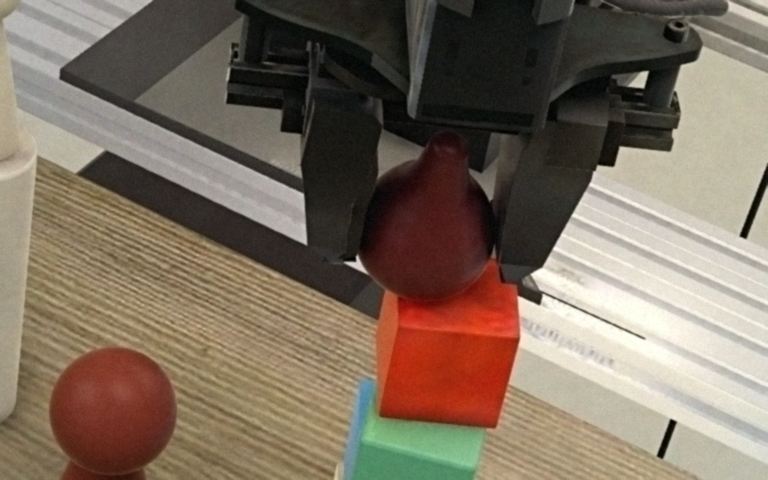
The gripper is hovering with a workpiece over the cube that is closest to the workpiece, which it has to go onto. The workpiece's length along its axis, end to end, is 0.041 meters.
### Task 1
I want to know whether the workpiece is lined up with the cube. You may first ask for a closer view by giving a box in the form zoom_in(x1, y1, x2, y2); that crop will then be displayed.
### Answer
zoom_in(260, 90, 620, 450)
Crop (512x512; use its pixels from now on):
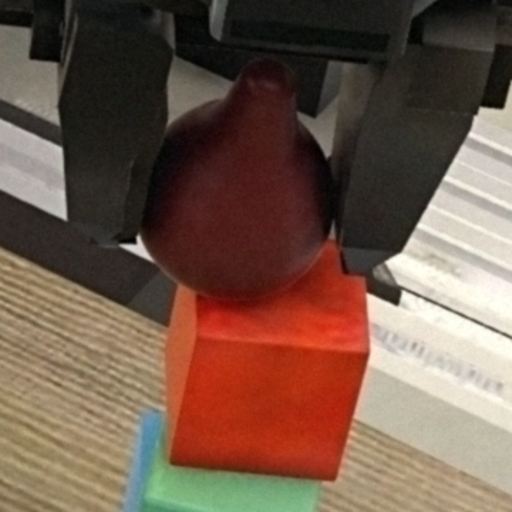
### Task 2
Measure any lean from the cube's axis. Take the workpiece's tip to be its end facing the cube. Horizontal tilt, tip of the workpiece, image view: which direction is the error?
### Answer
Left
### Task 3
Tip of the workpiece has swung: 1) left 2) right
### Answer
1
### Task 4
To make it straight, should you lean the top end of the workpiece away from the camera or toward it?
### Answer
away
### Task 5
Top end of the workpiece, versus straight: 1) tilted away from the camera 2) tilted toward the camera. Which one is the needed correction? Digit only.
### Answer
1
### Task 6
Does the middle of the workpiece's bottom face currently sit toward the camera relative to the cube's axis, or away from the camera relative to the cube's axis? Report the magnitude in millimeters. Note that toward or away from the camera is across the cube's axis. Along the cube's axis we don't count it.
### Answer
3.7 mm away
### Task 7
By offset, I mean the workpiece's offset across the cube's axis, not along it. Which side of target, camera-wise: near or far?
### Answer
Far.
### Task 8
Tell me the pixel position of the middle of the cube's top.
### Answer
(280,284)
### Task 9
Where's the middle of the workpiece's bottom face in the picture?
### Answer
(224,235)
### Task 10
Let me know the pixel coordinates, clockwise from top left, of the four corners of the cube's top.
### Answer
(191,217), (364,239), (373,354), (192,331)
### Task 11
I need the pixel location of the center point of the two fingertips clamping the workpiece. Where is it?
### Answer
(230,223)
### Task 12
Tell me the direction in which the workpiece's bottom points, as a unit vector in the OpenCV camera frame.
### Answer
[-0.17, 0.64, 0.75]
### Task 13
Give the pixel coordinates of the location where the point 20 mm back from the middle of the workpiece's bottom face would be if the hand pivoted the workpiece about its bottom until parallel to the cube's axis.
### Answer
(245,139)
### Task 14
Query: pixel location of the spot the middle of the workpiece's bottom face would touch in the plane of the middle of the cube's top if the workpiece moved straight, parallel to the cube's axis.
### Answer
(219,256)
